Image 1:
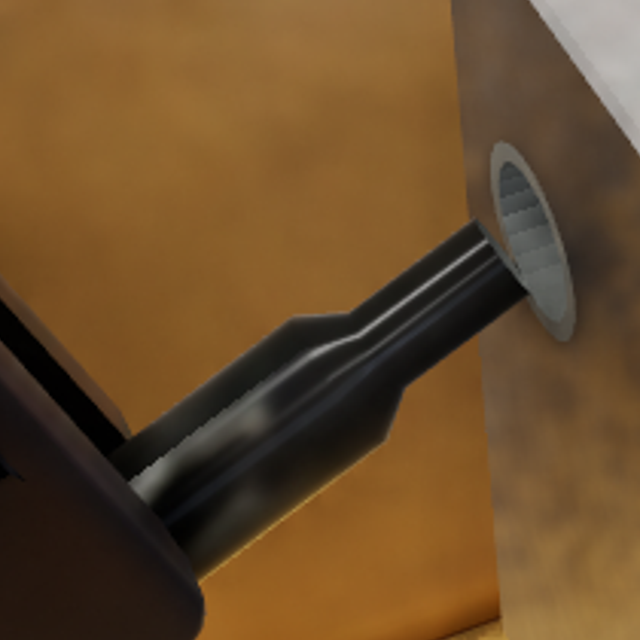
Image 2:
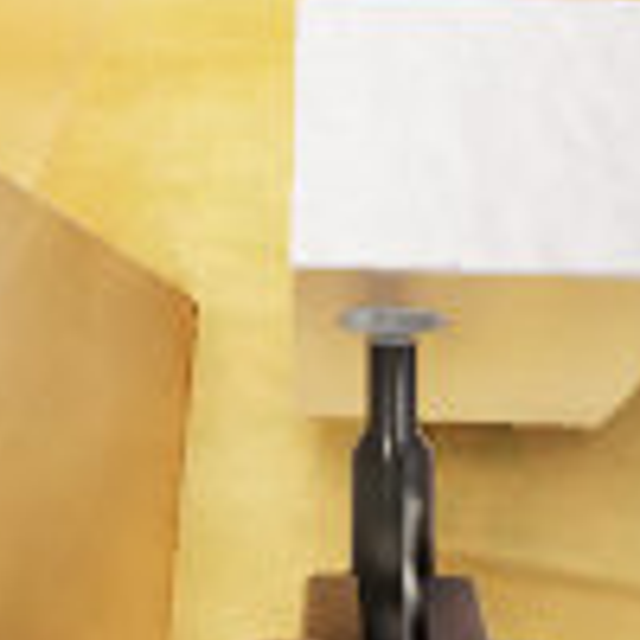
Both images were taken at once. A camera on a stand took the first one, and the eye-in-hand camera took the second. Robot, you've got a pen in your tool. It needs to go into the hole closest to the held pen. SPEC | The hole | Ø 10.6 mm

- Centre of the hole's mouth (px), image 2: (391, 321)
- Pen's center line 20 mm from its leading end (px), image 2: (392, 512)

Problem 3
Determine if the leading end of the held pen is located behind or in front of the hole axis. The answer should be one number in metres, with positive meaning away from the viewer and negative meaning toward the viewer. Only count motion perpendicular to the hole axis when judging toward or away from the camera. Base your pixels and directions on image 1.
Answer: 0.0002
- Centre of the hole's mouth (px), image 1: (531, 241)
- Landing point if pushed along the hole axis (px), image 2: (391, 322)
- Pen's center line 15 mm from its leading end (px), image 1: (314, 397)
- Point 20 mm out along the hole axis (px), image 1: (229, 342)

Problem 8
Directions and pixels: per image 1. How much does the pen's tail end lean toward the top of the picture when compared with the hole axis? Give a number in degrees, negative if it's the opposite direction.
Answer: -19

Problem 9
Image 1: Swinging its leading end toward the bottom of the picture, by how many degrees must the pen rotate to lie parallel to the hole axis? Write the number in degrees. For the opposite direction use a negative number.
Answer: 19
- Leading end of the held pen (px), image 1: (503, 255)
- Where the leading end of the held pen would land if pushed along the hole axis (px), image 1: (531, 245)

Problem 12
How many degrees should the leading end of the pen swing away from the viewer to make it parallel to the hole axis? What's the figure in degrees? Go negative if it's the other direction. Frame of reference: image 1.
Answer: 19
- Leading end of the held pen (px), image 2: (392, 339)
